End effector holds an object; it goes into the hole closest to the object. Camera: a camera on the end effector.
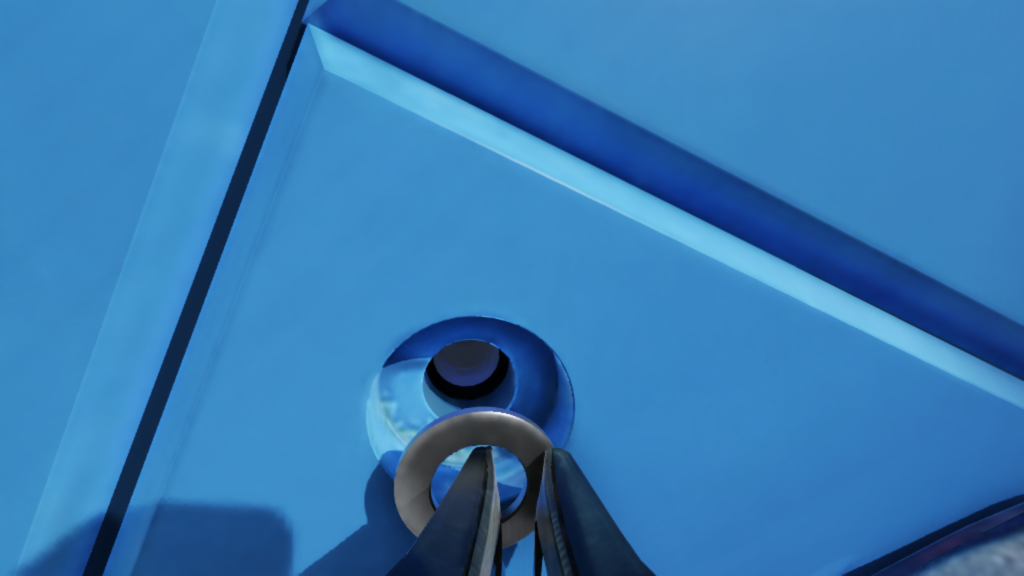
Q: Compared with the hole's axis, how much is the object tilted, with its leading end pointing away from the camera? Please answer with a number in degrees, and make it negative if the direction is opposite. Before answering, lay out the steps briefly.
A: If it were straight, the object would be seen about 32° from end-on
It's seen about 37° from end-on
Its rear end leans 37 - 32 = 5° away from the camera, so its leading end points towards the camera
Answer: -5

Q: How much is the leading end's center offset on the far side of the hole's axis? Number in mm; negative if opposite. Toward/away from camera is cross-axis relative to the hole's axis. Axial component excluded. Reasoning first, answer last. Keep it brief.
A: Leading end at (478, 478), hole at (473, 415)
Gap along the axis ≈ 8.1 mm
Pushed straight in, it lands at (476, 455)
Its miss has a component of 40.2 px away from the camera
Scale that way ≈ 4.65 px/mm
Offset = 40.2 / 4.65 = 8.6 mm
Answer: 8.6
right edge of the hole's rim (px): (575, 402)
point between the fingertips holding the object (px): (515, 478)
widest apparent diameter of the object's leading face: 165 px
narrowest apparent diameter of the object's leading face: 138 px
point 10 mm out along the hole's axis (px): (476, 440)
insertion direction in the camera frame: [-0.12, -0.22, 0.97]
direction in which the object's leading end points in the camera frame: [-0.15, -0.29, 0.95]
